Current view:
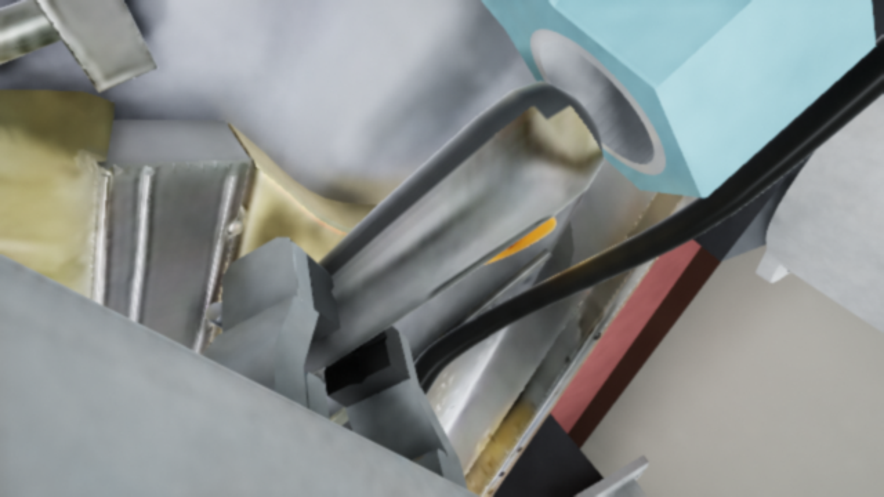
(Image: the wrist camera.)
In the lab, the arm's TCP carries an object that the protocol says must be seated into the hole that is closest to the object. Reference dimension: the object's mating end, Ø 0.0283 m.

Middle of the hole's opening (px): (594, 105)
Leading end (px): (585, 111)
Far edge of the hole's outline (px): (578, 120)
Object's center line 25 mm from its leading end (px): (495, 181)
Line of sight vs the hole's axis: 72.9°
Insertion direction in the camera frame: [0.74, -0.67, -0.05]
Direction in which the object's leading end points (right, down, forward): [0.78, -0.61, -0.13]
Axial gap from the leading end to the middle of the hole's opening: 1.2 mm
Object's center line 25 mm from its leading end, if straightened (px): (501, 188)
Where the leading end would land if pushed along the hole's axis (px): (589, 107)
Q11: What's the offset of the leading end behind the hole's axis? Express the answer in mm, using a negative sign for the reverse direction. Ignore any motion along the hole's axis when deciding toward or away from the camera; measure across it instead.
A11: 3.7
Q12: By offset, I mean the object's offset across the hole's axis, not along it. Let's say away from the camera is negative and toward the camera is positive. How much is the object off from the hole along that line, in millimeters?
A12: -3.7 mm
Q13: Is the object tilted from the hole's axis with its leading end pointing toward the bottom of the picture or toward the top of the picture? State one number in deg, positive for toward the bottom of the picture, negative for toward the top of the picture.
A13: 4.5
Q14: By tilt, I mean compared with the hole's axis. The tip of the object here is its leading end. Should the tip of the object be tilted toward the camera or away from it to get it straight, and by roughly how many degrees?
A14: Away from the camera, 4.5°
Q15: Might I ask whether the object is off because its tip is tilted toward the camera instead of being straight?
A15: Yes
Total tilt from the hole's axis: 6.4°
